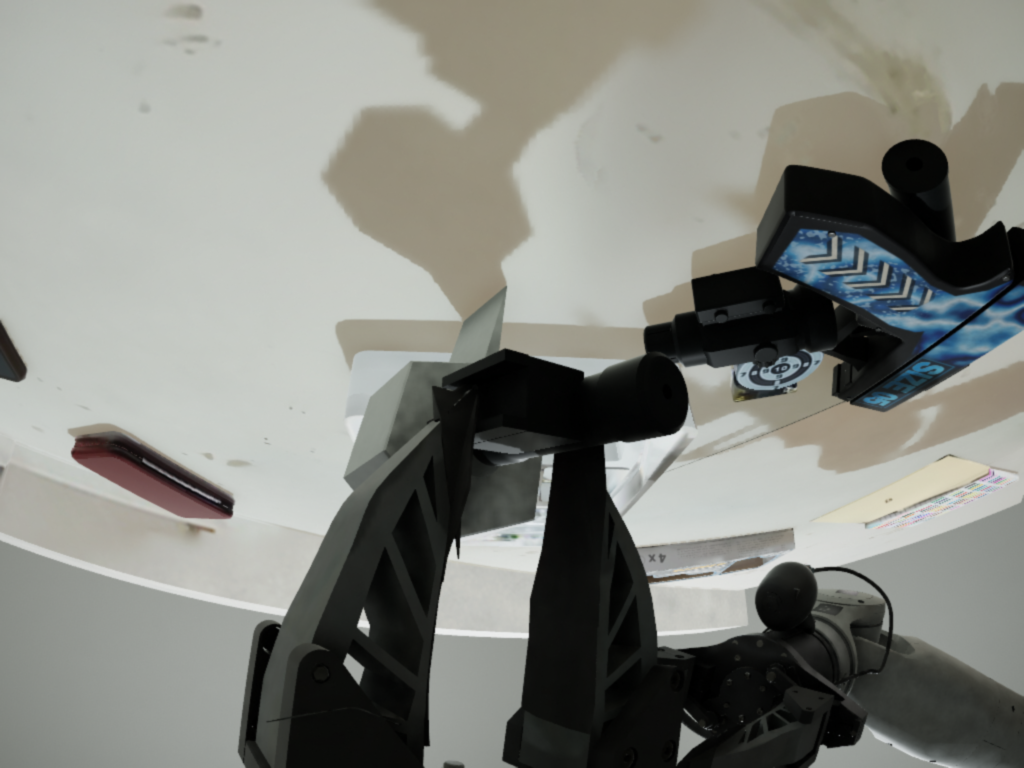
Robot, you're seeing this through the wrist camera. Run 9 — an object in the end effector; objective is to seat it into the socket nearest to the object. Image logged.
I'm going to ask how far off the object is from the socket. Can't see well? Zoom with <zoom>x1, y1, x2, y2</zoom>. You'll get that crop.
<zoom>330, 280, 620, 570</zoom>
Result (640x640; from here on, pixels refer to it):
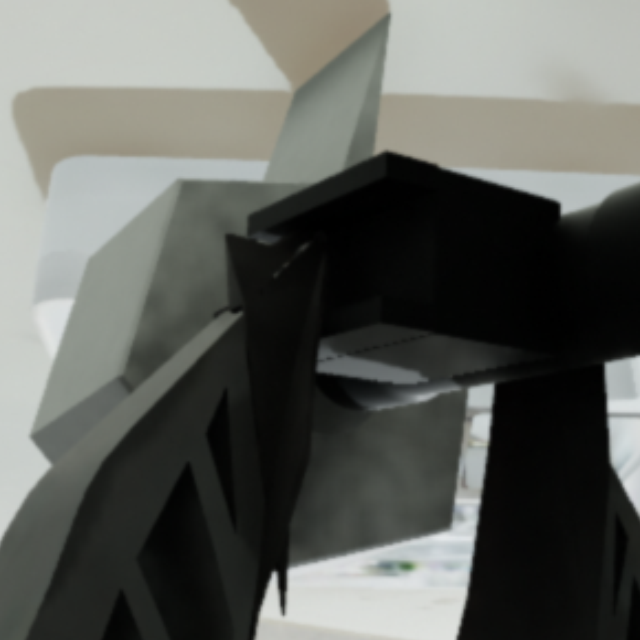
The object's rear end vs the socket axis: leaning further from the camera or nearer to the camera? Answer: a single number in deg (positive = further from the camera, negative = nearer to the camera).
-9
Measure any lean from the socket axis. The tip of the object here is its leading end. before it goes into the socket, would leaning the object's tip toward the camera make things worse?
no
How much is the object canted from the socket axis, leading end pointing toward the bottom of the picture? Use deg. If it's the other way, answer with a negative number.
-8
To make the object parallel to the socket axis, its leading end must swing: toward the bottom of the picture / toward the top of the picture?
down
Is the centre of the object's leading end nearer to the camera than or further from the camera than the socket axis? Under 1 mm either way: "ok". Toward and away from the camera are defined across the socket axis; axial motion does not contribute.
further
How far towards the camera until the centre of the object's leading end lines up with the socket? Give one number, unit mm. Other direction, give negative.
2.5
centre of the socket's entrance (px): [319, 358]
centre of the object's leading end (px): [353, 346]
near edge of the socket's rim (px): [264, 388]
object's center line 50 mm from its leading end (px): [633, 275]
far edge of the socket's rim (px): [369, 330]
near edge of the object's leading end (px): [304, 372]
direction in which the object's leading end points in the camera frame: [-0.59, 0.22, 0.78]
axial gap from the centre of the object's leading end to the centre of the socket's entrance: 4.5 mm
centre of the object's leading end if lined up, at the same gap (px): [338, 347]
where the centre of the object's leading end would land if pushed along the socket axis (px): [334, 357]
